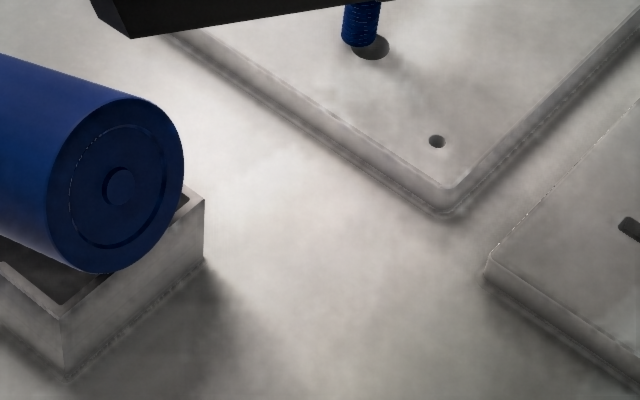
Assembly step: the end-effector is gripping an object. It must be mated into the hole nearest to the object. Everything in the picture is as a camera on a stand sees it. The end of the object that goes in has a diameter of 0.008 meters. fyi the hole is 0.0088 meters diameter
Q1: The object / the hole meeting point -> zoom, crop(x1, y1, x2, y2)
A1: crop(300, 0, 410, 110)
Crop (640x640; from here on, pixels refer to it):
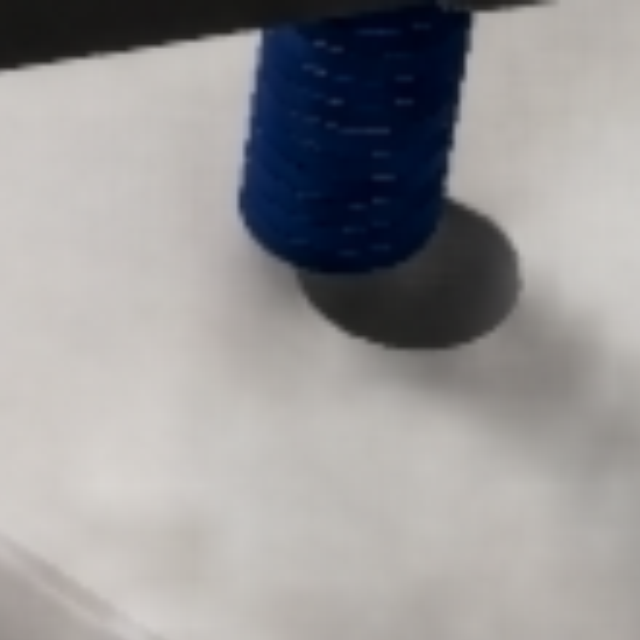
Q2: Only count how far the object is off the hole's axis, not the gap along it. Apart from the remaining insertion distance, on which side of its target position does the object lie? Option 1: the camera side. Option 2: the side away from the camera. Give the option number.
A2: 2
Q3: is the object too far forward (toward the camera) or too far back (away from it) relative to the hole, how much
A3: too far back, 2 mm
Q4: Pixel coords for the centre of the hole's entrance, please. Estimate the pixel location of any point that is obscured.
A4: (408, 267)
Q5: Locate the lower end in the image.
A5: (339, 210)
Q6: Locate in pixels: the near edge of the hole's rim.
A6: (397, 345)
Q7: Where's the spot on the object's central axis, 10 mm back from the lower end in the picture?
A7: (367, 22)
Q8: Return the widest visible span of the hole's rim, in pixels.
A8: 221 px
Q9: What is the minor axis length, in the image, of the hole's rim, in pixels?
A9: 153 px
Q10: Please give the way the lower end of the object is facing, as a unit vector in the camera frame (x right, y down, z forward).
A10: [-0.09, 0.63, 0.77]
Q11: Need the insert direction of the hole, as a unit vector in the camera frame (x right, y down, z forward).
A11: [-0.09, 0.63, 0.77]
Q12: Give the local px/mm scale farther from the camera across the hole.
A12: 17.4
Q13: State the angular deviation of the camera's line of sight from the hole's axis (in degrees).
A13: 47 deg
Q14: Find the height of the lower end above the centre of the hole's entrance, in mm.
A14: 1 mm
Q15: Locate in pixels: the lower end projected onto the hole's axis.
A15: (410, 258)
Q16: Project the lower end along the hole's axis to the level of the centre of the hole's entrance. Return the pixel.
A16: (337, 219)
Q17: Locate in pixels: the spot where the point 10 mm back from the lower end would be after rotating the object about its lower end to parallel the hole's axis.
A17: (366, 23)
